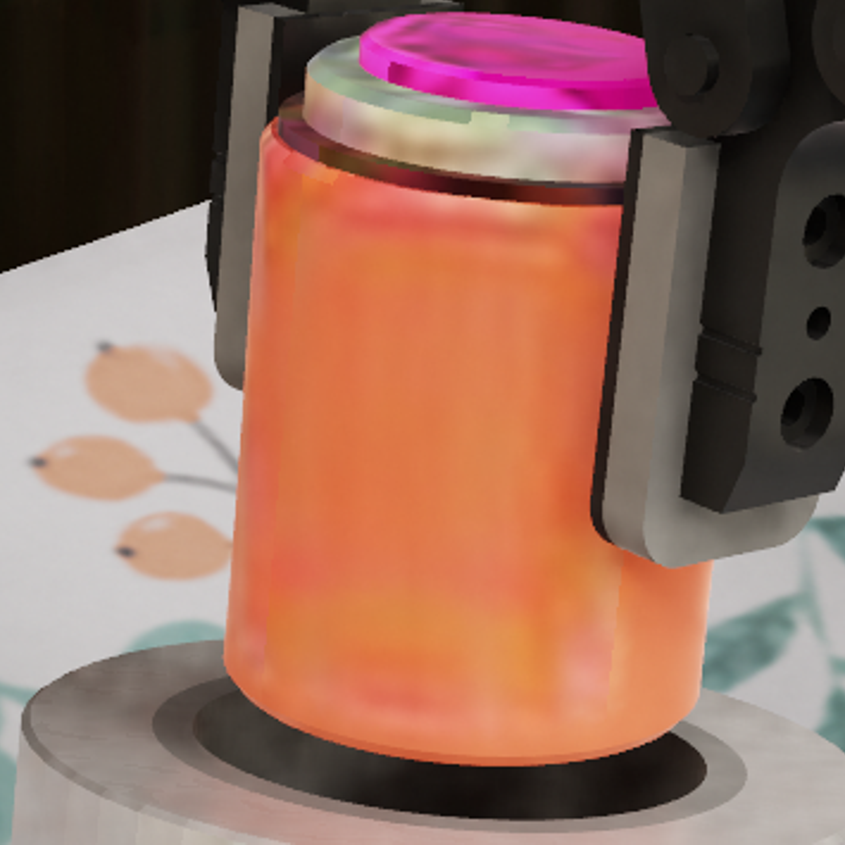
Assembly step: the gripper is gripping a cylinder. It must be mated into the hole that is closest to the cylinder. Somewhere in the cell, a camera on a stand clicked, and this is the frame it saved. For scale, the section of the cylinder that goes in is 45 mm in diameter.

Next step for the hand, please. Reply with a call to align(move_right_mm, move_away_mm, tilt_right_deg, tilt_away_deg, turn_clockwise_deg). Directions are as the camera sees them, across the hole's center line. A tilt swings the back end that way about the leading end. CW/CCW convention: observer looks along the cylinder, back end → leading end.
align(-0.5, -0.3, 0, 6, 0)
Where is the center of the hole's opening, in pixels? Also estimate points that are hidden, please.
(449, 743)
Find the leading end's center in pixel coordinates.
(460, 681)
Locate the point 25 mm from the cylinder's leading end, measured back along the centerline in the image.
(484, 423)
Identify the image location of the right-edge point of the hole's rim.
(709, 769)
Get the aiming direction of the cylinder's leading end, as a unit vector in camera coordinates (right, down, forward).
[-0.08, 0.96, 0.28]
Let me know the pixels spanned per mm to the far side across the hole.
2.9
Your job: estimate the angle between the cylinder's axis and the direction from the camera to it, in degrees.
70
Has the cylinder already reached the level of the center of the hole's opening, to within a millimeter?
No
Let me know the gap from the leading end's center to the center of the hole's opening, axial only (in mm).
6.0
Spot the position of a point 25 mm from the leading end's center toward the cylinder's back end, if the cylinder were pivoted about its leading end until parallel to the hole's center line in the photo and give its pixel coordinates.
(486, 417)
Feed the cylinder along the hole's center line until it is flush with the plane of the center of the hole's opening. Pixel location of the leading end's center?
(454, 743)
